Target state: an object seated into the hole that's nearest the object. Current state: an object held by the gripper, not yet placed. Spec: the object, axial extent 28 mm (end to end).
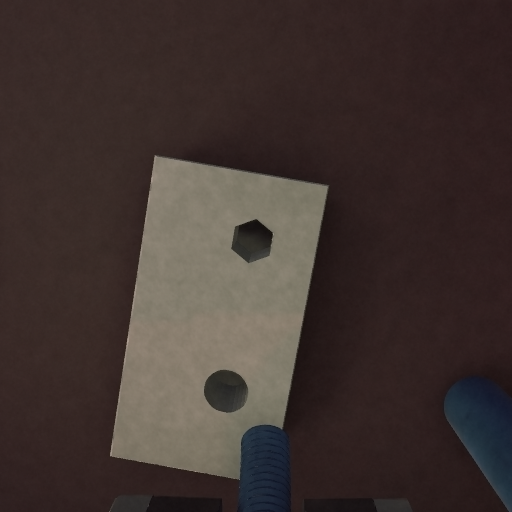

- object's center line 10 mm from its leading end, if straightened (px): (264, 468)
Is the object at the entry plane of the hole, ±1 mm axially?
no
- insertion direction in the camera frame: [0.03, -0.13, 0.99]
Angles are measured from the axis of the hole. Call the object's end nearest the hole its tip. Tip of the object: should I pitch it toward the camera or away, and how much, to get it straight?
Away, 24°
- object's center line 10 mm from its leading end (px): (263, 491)
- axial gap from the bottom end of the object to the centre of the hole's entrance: 28 mm
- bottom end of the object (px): (265, 439)
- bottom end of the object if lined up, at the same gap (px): (212, 450)
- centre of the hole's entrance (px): (226, 391)
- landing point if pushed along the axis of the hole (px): (267, 381)
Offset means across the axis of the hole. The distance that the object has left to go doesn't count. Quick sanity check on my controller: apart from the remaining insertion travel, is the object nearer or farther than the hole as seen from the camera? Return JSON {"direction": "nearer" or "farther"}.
{"direction": "nearer"}
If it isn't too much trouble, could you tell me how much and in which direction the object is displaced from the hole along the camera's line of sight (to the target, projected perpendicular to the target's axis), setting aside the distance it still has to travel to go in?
3 mm toward the camera
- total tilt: 24 degrees
